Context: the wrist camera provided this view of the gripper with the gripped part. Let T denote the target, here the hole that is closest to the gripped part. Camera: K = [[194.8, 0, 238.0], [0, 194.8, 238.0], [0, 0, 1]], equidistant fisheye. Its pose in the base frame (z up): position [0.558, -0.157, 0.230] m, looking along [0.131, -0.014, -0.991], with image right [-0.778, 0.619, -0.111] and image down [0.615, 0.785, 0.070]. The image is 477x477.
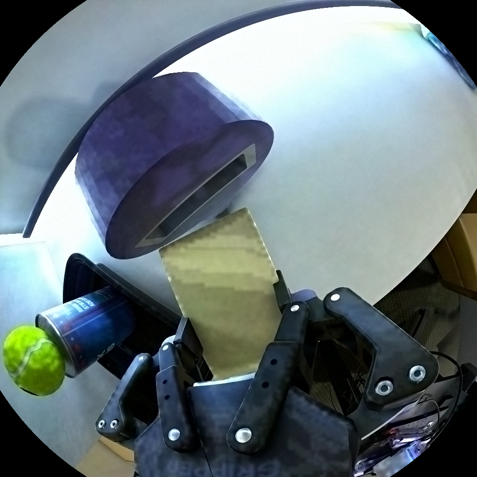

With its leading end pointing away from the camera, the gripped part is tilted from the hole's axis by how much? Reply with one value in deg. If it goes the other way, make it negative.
7
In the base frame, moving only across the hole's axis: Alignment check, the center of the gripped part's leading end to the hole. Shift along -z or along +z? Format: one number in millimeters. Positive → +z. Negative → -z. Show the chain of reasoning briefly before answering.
Move right ≈ 8.4 mm, along [-0.98, 0.00, -0.21]
Move farther from the camera ≈ -22.7 mm, along [0.21, 0.00, -0.98]
z: 8.4 × -0.21 + -22.7 × -0.98 = 20.5 mm
So: 20.5
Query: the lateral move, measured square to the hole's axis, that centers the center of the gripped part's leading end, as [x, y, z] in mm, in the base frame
[-13.1, 0.0, 20.4]
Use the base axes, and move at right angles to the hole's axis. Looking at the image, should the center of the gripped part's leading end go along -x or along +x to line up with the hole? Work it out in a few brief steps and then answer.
Move right ≈ 8.4 mm, along [-0.98, 0.00, -0.21]
Move farther from the camera ≈ -22.7 mm, along [0.21, 0.00, -0.98]
x: 8.4 × -0.98 + -22.7 × 0.21 = -13.0 mm
So: -x
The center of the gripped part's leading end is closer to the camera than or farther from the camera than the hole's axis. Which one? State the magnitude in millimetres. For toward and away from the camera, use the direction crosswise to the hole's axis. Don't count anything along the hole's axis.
Farther, 22.7 mm
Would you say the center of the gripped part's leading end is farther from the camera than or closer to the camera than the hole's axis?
Farther
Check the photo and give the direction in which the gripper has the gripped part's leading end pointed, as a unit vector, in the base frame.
[-0.24, -0.96, -0.16]
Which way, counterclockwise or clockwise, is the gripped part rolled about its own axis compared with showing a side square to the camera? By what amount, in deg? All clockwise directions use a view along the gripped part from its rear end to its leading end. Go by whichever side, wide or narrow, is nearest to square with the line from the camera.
Counterclockwise, 16°
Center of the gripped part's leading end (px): [204, 230]
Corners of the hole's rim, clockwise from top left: [143, 239], [243, 152], [247, 168], [165, 236]
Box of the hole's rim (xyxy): [143, 152, 247, 239]
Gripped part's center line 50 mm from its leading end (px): [232, 299]
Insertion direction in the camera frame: [-0.62, -0.79, 0.01]
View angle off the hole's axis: 73°
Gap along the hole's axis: 13.2 mm
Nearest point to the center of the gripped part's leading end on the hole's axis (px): [211, 217]
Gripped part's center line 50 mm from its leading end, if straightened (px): [249, 287]
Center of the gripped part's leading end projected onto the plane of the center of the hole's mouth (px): [192, 215]
